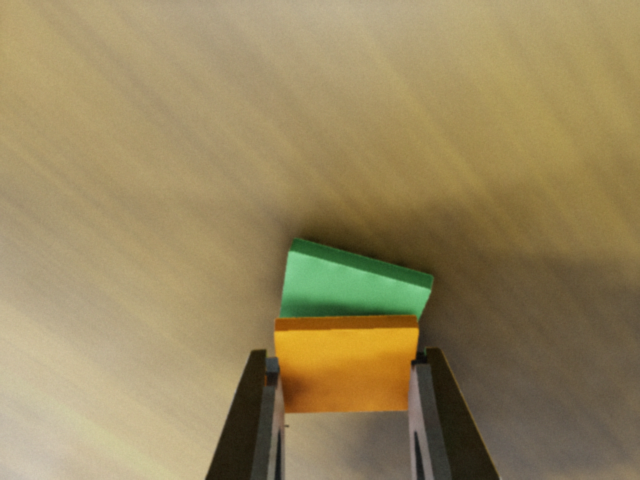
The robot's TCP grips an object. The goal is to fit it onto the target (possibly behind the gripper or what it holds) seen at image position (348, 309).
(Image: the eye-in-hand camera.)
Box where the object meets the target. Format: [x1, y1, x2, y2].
[230, 180, 530, 480]
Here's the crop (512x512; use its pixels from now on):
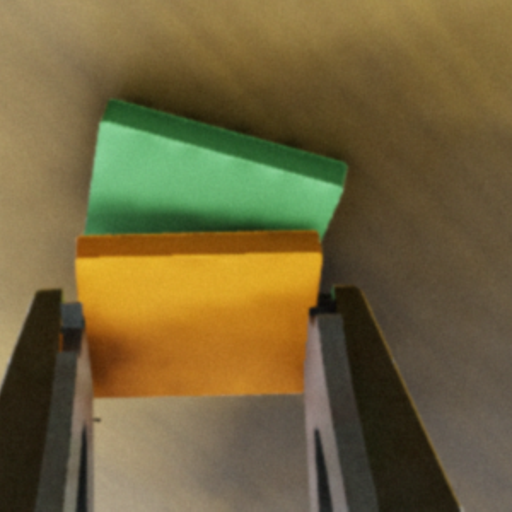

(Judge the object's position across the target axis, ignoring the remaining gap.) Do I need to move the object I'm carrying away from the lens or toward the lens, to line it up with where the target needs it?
I need to move it toward the lens.

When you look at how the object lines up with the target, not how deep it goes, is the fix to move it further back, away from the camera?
No

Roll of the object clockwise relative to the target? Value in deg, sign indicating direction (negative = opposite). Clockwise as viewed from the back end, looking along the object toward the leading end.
-8.2

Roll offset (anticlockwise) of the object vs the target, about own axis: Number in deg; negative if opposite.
8.2

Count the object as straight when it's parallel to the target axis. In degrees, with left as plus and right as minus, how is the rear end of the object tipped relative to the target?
-14.5°

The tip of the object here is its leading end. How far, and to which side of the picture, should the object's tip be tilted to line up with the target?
14.5° to the right

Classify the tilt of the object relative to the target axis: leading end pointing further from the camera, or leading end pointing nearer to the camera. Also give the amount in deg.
10.2° further

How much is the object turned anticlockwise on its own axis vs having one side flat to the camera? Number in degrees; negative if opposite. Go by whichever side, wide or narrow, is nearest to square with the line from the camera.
-2.9
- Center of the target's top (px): (202, 220)
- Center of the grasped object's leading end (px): (195, 306)
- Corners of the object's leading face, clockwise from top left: (75, 234), (319, 228), (302, 369), (85, 374)
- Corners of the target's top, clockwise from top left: (98, 121), (345, 189), (293, 306), (81, 246)
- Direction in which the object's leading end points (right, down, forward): [-0.02, -0.70, 0.72]
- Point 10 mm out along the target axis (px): (180, 301)
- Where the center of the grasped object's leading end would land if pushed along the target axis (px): (207, 262)
